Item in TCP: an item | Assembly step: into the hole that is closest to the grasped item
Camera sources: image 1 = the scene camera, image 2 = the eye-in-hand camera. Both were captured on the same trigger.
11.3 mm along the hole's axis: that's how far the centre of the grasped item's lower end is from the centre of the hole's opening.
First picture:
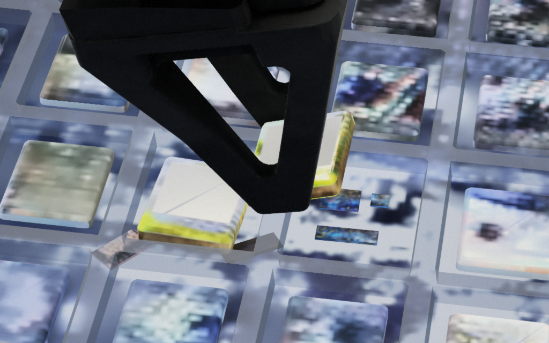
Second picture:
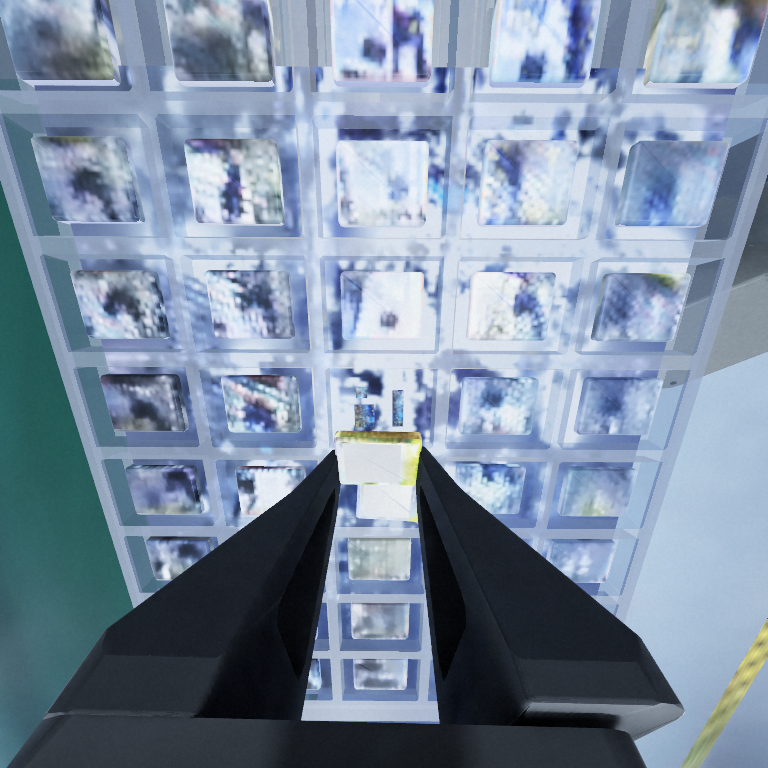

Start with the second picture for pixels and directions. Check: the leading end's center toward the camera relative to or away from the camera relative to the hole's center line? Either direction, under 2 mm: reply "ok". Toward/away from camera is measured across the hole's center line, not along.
Away

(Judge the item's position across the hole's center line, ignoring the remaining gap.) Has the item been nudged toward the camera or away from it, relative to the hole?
Away from it

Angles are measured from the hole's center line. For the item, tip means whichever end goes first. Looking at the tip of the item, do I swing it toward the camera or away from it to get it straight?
Away

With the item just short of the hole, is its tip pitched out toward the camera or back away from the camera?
Out toward the camera

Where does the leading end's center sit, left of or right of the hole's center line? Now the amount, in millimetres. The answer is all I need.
Left, 0.5 mm

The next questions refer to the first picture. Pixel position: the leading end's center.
(302, 165)

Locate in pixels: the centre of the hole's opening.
(354, 205)

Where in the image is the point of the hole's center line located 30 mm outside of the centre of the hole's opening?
(357, 119)

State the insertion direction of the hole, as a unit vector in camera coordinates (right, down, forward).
[0.00, 0.77, 0.64]

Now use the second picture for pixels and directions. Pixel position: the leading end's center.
(378, 454)

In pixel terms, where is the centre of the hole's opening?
(381, 410)

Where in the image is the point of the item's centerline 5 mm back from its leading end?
(377, 463)

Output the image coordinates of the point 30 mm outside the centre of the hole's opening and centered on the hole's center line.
(380, 442)

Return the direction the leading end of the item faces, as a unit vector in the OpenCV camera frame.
[0.02, -0.54, 0.84]

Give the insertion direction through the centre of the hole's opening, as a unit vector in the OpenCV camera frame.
[0.00, -0.26, 0.97]

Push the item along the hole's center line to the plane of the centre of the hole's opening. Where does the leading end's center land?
(378, 441)

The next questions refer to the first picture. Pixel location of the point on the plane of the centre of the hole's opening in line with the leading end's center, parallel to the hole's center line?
(302, 197)
